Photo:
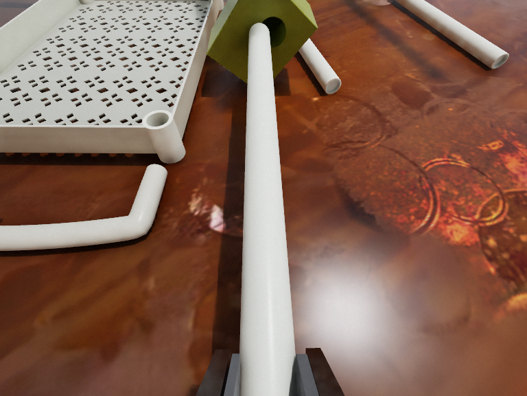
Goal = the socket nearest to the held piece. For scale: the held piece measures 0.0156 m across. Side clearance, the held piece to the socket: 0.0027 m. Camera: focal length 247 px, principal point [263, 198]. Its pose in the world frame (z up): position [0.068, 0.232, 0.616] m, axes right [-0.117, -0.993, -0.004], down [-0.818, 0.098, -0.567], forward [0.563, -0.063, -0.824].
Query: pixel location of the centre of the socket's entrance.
[272, 32]
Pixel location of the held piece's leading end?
[259, 34]
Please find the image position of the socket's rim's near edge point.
[271, 16]
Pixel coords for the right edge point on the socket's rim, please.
[286, 31]
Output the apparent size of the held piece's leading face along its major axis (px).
23 px
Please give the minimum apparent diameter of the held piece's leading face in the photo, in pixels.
21 px
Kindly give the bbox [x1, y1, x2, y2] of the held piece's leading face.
[248, 22, 269, 45]
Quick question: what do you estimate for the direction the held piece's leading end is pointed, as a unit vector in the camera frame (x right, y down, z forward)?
[-0.02, -0.82, 0.58]
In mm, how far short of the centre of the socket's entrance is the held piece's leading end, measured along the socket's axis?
2.2 mm
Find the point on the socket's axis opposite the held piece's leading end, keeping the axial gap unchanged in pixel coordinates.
[272, 34]
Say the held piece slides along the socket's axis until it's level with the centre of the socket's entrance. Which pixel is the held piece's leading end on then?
[259, 33]
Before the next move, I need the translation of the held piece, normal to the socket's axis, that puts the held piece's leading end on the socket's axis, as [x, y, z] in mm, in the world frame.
[-0.9, -10.1, 0.2]
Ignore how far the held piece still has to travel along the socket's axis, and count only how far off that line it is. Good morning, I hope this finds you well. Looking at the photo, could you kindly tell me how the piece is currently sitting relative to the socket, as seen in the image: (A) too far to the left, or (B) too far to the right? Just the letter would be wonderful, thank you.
A
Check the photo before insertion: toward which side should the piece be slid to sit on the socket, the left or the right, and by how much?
The right, 10.1 mm
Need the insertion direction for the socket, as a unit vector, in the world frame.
[1.00, -0.09, 0.00]
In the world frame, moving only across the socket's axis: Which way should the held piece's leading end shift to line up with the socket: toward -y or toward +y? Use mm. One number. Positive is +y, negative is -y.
-10.1
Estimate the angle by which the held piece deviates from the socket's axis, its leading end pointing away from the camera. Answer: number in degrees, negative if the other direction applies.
0.7
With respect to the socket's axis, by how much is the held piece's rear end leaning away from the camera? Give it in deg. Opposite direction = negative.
-0.7
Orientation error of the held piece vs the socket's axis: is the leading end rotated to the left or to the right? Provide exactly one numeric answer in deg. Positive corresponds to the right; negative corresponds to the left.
0.3
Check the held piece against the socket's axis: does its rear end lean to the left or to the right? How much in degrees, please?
left, 0.3°
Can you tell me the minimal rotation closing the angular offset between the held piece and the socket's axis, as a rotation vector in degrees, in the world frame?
[0, -1, 0]
